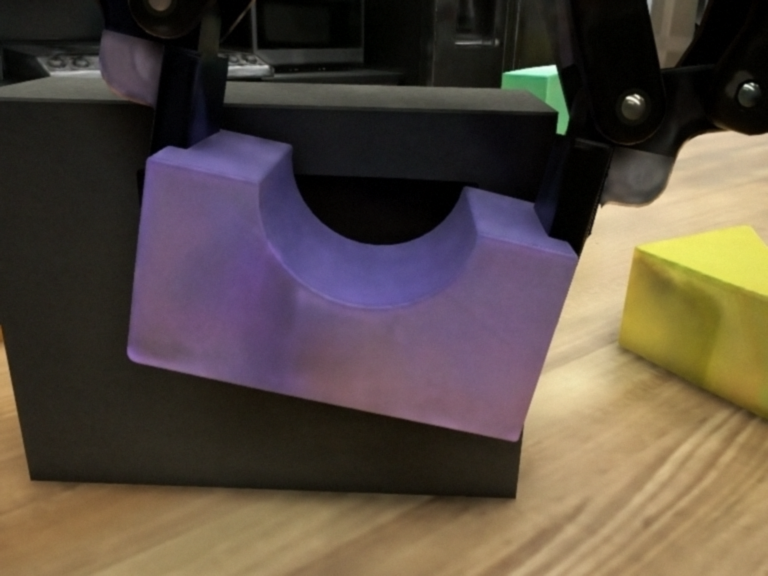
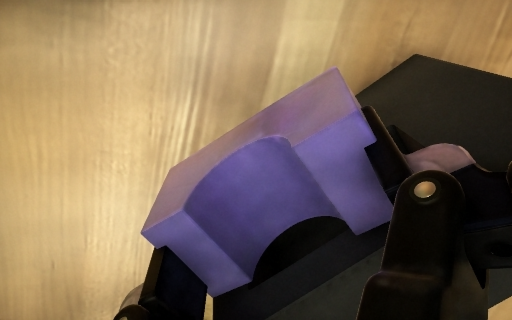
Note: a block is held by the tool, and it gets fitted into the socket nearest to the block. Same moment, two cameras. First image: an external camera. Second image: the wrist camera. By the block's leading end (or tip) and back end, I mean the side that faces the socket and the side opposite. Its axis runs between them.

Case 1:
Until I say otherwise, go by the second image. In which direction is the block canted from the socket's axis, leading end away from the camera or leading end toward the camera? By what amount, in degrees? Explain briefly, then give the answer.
If it were straight, the block would be seen about 56° from end-on
It's seen about 55° from end-on
Its back end leans 56 - 55 = 1° toward the camera, so its leading end points away from the camera
Answer: Away, 1°
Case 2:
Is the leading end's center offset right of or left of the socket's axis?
Left
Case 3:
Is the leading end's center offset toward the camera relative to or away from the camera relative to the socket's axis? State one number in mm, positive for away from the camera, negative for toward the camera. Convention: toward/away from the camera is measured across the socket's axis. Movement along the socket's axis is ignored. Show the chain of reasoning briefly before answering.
The second image: leading end at (300, 219), socket at (326, 200)
The first image: leading end at (356, 247), socket at (307, 259)
Let g be the gap along the axis, d the offset away from the second image's camera, and s the offset to the right in the second image
s ≈ -11.8 mm
In the second image it looks -0.1 mm out along the axis: 0.83 g + 0.56 d + 0.03 s = -0.1
In the first image it looks -6.5 mm out along the axis: 0.36 g + 0.83 d + 0.44 s = -6.5
Solving: g = 1.9 mm, d = -2.4 mm
Answer: -2.4
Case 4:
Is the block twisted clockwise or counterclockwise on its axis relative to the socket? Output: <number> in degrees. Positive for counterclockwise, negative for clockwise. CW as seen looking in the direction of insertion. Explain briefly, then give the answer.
Across its leading end, its midline runs from (218, 259) to (399, 171)
Matched to the socket, that would run from (217, 272) to (391, 161)
So it's rolled about 11° clockwise
Answer: -11
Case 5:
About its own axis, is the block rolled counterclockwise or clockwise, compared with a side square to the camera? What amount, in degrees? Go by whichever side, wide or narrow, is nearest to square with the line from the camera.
Clockwise, 21°
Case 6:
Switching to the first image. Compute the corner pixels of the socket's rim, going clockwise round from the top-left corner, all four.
(134, 168), (479, 178), (467, 343), (151, 332)
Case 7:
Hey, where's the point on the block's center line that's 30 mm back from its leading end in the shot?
(343, 295)
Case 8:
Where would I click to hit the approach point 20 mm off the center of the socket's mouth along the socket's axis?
(295, 291)
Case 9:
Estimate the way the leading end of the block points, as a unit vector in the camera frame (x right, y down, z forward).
[0.04, -0.35, 0.93]
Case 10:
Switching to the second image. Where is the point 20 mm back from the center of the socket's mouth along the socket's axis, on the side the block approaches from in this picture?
(298, 161)
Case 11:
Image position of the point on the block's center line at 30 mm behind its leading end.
(254, 160)
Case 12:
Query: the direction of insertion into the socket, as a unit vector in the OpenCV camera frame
[0.58, 0.72, 0.38]
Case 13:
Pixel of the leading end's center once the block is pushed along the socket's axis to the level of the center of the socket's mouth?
(303, 223)
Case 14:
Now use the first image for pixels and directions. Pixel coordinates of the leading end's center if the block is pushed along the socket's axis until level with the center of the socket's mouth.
(356, 244)
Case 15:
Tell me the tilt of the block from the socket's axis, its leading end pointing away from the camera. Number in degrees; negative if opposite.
1
